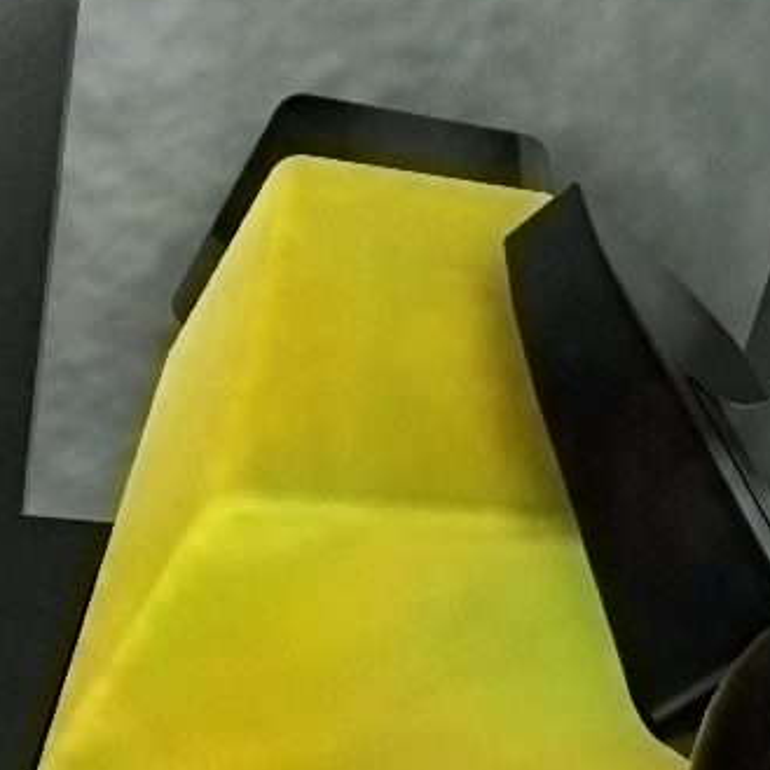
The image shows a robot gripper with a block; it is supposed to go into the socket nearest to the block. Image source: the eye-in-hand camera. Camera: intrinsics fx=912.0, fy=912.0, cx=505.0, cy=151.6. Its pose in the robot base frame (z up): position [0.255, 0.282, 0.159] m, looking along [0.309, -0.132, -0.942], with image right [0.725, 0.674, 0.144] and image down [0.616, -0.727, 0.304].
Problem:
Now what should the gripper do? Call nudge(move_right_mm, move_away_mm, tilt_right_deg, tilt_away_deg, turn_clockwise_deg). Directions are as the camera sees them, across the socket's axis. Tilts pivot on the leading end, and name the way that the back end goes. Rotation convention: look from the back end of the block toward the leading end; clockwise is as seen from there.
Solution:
nudge(-0.3, 0.3, 1, -8, 0)
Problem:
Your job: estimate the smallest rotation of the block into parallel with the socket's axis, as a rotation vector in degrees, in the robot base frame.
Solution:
[-6, -5, 0]
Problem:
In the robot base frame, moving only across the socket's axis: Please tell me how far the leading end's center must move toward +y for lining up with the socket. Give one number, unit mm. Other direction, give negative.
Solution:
-0.4
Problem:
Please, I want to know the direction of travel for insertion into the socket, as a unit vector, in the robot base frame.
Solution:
[0.00, 0.00, -1.00]
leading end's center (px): (391, 331)
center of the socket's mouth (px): (385, 280)
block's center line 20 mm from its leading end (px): (396, 487)
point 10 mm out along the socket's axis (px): (387, 324)
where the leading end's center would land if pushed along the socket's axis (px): (388, 277)
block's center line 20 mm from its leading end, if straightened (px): (397, 460)
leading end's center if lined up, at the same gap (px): (388, 335)
